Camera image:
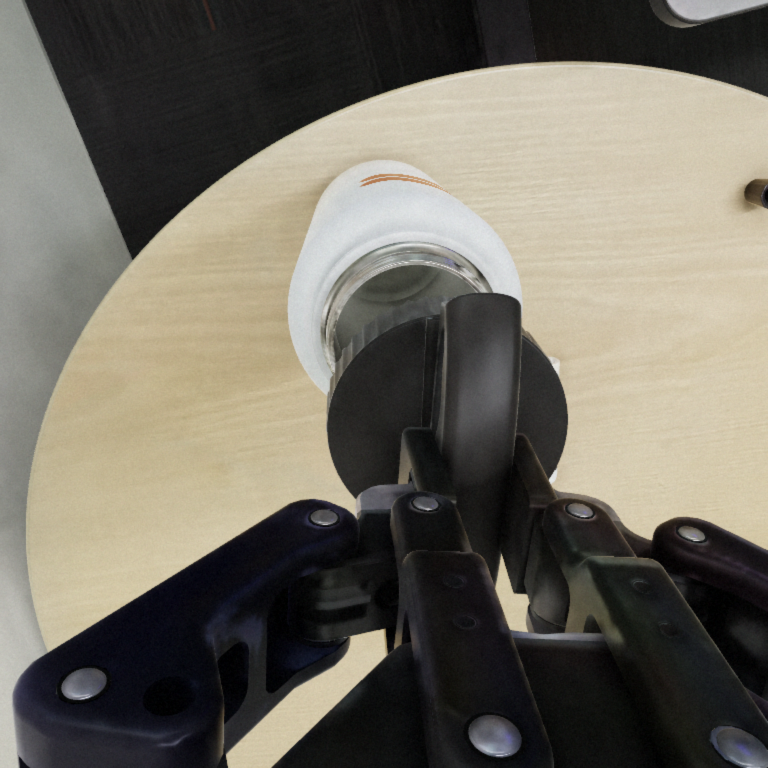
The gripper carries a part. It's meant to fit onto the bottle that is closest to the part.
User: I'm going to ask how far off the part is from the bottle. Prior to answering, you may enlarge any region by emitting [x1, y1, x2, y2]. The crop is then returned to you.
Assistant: [260, 170, 650, 560]
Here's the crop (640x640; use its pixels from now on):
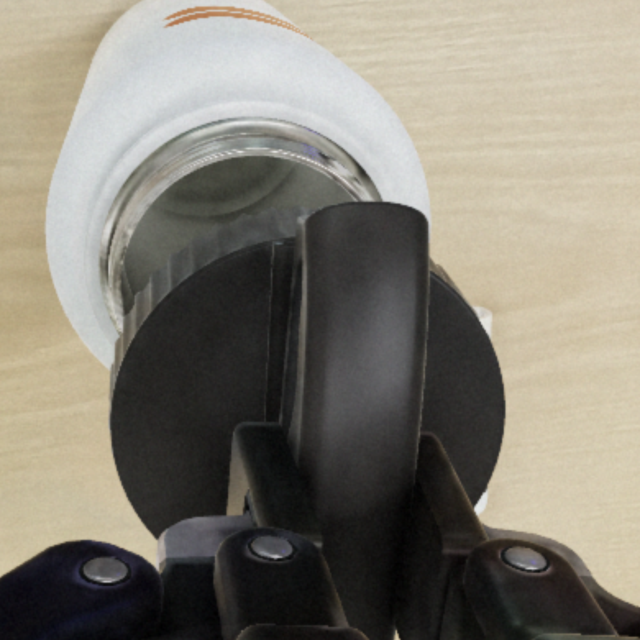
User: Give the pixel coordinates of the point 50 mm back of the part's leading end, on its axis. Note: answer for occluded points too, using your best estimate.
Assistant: (333, 509)
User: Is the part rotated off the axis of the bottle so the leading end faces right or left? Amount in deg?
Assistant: 0°
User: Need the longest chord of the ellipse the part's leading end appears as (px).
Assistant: 371 px
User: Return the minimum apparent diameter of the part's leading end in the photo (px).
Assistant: 339 px
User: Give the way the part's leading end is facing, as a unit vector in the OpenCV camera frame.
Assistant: [-0.04, -0.34, 0.94]
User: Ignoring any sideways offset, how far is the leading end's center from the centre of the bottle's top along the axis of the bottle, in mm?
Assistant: 25.3 mm
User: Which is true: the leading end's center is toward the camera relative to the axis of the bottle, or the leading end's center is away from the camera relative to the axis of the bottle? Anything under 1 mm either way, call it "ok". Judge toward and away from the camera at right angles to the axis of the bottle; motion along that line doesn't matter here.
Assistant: away
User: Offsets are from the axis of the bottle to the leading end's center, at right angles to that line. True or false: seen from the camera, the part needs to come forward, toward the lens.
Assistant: True
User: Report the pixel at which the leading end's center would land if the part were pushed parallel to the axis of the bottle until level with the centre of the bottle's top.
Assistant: (280, 337)
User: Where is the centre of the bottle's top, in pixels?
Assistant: (253, 287)
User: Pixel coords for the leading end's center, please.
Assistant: (295, 384)
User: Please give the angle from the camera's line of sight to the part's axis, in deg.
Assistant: 22°
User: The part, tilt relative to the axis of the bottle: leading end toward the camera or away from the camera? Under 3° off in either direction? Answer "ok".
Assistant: ok
